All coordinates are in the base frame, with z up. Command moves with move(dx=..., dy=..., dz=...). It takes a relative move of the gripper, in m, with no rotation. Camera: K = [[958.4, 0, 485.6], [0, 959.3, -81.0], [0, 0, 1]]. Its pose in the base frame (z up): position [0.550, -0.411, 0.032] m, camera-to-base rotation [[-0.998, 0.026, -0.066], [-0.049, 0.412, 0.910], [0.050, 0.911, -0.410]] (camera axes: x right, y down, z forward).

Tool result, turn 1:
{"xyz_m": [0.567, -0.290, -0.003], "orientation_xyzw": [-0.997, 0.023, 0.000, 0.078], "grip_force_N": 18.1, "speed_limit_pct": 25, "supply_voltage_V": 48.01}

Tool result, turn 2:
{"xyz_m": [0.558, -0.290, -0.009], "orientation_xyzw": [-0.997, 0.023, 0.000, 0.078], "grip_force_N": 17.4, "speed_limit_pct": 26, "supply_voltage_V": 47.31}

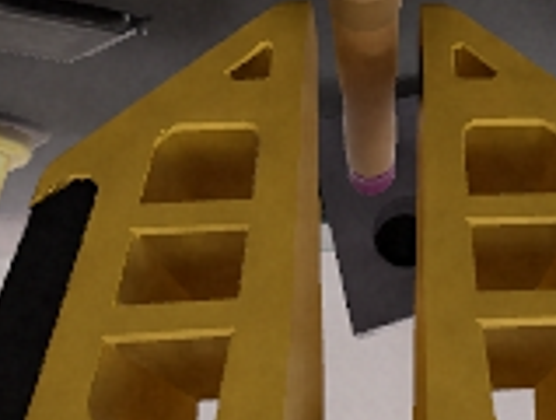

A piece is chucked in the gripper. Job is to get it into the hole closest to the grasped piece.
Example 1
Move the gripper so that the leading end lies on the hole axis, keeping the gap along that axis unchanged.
move(dx=-0.007, dy=0.000, dz=0.007)

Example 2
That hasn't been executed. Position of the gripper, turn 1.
[0.567, -0.290, -0.003]

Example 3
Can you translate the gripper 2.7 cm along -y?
move(dx=0.000, dy=-0.027, dz=0.000)

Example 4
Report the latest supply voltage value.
47.31 V
